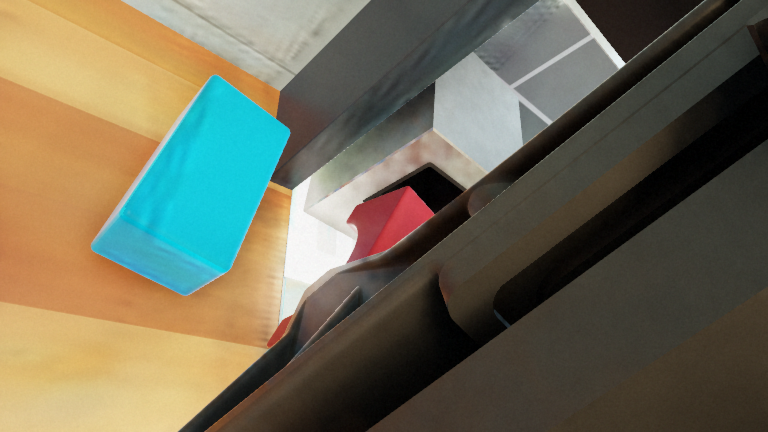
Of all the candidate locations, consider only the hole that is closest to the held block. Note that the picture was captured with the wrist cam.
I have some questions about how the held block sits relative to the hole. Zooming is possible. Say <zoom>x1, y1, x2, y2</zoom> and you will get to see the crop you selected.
<zoom>300, 90, 560, 350</zoom>
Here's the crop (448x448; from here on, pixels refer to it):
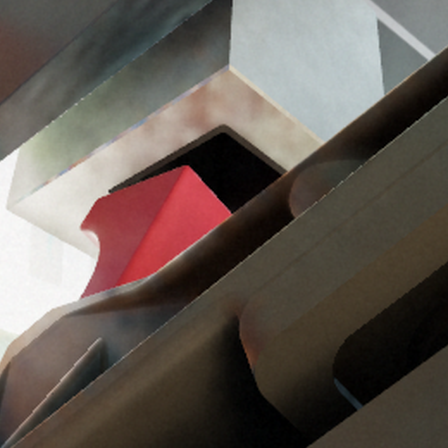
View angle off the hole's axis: 54 degrees
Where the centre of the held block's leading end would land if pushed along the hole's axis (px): (189, 191)
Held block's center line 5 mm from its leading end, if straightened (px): (184, 250)
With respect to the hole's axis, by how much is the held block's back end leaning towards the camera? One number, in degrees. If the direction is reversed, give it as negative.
+4
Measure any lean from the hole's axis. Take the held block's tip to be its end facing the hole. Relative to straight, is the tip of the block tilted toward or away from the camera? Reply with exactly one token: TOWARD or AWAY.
AWAY
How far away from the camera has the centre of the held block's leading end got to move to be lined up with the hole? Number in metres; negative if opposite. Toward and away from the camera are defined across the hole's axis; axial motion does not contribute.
+0.002
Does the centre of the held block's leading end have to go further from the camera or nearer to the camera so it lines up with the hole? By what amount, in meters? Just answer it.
0.002 m further
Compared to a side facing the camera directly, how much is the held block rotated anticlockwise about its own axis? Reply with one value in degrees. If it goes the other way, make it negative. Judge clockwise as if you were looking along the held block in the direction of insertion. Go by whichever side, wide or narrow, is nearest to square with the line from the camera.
-30
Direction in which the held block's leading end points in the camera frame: [0.41, -0.71, 0.57]
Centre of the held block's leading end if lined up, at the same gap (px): (217, 237)
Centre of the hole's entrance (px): (219, 199)
